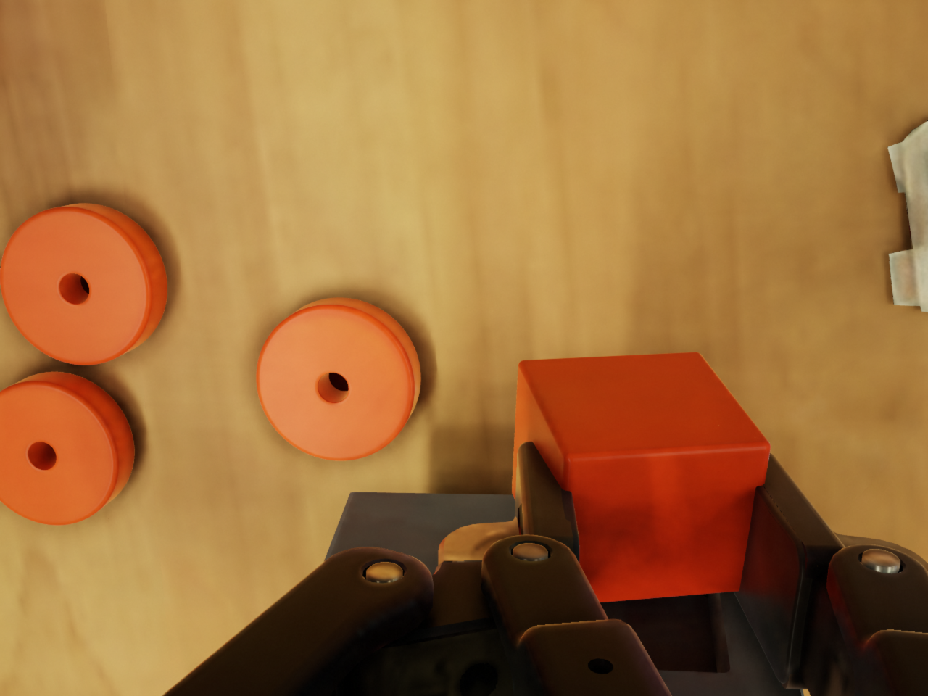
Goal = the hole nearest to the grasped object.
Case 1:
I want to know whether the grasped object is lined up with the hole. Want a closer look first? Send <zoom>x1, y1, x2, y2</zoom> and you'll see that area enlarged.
<zoom>370, 216, 850, 696</zoom>
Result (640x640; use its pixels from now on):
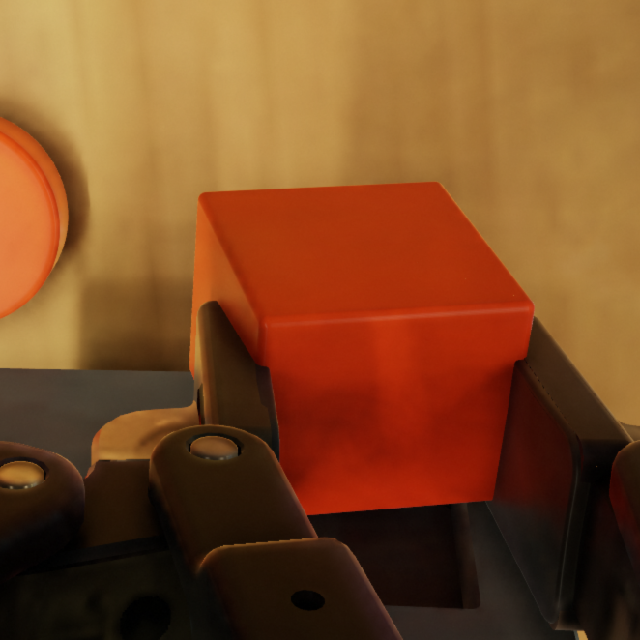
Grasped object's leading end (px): (336, 430)
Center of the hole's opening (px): (329, 505)
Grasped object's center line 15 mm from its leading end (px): (347, 333)
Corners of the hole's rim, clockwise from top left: (202, 420), (454, 426), (486, 609), (184, 597)
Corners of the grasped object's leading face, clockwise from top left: (188, 368), (416, 353), (509, 502), (241, 524)
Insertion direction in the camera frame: [0.06, 0.90, 0.44]
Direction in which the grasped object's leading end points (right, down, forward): [-0.02, 0.90, 0.43]
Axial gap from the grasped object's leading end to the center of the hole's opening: 9.3 mm
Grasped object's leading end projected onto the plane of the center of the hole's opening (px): (336, 486)
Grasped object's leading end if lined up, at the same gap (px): (330, 448)

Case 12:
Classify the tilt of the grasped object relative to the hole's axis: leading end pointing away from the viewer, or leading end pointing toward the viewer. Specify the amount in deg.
Toward, 1 degree

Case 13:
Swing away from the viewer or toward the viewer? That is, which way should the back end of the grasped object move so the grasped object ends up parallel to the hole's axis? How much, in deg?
Toward, 1 degree

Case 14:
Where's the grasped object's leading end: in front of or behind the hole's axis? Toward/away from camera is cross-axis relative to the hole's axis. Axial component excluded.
Behind

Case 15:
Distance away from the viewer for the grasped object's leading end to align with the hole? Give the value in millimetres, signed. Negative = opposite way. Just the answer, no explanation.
-3.9

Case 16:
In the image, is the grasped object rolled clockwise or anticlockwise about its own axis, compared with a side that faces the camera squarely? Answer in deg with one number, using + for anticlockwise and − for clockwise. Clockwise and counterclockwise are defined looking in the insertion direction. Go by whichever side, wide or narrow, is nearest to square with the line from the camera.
21

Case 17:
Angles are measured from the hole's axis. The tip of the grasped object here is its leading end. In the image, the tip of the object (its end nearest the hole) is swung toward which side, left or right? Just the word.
left

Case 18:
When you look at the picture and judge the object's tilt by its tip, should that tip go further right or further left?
The tip should go further right.

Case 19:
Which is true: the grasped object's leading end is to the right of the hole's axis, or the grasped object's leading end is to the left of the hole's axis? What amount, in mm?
Right, 0.8 mm

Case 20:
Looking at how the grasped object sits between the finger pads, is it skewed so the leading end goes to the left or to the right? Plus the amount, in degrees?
0 degrees

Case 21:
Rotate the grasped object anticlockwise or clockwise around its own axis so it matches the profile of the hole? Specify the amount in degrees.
Clockwise, 15 degrees

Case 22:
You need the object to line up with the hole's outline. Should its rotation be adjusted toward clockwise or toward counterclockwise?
It should be adjusted toward clockwise.

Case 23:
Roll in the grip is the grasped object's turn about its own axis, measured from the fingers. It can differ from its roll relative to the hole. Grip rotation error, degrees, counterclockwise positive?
+9°

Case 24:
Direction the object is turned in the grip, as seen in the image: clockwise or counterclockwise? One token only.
counterclockwise
